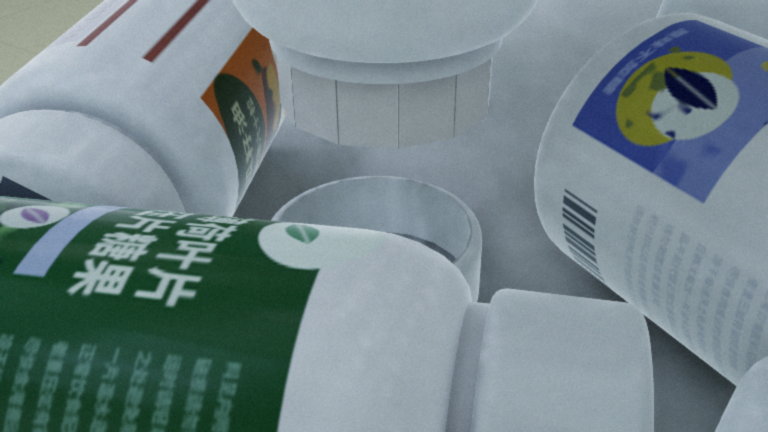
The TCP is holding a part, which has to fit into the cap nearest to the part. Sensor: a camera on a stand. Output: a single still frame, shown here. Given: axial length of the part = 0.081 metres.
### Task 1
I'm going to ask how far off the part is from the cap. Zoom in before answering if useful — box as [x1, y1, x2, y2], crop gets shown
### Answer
[120, 0, 540, 420]
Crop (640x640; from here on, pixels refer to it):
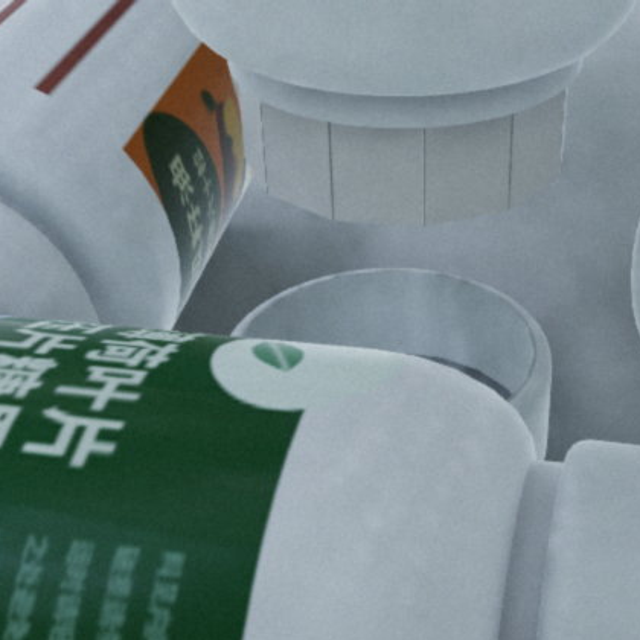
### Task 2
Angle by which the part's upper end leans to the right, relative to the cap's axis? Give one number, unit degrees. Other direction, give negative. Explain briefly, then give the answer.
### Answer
Lower end at (405, 148)
10 mm back along its center line: (405, 60)
If it were straight, that would be at (402, 59)
The difference has a component of 2.2 px to the right
At about 9.77 px/mm, that's 2.2 / 9.77 = 0.2 mm
Its upper end leans asin(0.2 / 10) = 1° that way, so its lower end points to the left
Final answer: 1
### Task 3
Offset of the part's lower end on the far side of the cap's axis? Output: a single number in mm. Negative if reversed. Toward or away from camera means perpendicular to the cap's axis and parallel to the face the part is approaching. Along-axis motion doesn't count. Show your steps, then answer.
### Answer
Lower end at (405, 148), cap at (383, 348)
Gap along the axis ≈ 26.8 mm
Pushed straight in, it lands at (412, 355)
Its miss has a component of 7.9 px nearer to the camera
Scale that way ≈ 4.78 px/mm
Offset = 7.9 / 4.78 = 1.7 mm
Final answer: -1.7
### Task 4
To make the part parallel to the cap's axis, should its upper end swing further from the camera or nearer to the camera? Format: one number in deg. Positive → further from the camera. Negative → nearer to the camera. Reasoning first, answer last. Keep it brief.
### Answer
Lower end at (405, 148)
10 mm back along its center line: (405, 60)
If it were straight, that would be at (402, 59)
The difference has a component of 0.3 px nearer to the camera
At about 3.7 px/mm, that's 0.3 / 3.7 = 0.1 mm
Its upper end leans asin(0.1 / 10) = 1° that way, so its lower end points further from the camera
Final answer: 1
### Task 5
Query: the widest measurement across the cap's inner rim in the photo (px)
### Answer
299
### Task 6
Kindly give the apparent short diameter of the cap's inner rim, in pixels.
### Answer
169
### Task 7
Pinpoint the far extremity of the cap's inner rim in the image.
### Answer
(382, 271)
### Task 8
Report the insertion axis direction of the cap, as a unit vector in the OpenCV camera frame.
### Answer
[0.03, 0.83, 0.55]
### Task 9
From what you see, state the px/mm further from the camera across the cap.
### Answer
4.7
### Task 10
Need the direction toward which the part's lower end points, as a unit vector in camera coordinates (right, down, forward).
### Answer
[0.01, 0.83, 0.56]
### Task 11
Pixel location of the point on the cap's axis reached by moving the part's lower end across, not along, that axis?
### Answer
(374, 143)
